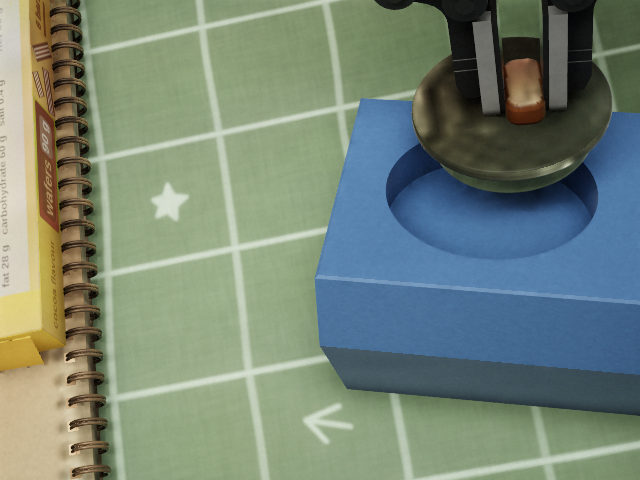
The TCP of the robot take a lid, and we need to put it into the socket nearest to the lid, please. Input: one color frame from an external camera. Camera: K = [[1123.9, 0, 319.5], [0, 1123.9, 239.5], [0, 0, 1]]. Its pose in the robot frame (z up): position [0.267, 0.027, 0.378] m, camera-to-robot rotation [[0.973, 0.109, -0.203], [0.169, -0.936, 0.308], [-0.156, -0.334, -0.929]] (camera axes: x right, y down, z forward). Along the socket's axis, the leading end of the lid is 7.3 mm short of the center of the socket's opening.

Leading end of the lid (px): (512, 134)
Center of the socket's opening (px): (490, 189)
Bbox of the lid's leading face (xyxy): [432, 80, 593, 193]
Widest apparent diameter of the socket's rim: 212 px
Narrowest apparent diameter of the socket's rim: 131 px
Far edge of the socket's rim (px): (495, 127)
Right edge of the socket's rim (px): (598, 195)
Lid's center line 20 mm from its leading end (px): (509, 86)
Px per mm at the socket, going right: 3.4
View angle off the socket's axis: 51 deg
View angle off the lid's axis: 45 deg
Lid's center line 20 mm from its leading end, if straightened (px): (516, 79)
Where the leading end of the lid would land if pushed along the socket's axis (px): (510, 153)
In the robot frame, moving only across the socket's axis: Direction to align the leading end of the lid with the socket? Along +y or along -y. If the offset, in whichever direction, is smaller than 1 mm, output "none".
-y
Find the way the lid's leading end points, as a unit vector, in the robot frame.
[0.08, -0.33, -0.94]
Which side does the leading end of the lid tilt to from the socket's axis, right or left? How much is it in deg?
Right, 5 deg
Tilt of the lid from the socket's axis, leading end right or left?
Right
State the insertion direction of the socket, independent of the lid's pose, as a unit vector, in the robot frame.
[0.00, -0.49, -0.87]
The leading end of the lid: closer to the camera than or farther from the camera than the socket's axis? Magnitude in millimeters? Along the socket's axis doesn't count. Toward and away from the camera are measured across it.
Farther, 18.4 mm
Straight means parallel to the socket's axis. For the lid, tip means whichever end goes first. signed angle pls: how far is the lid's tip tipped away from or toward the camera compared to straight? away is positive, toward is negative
+10°
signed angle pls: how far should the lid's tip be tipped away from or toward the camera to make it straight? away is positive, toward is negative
-10°
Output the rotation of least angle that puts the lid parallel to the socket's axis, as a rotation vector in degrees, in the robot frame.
[-10, 4, -2]
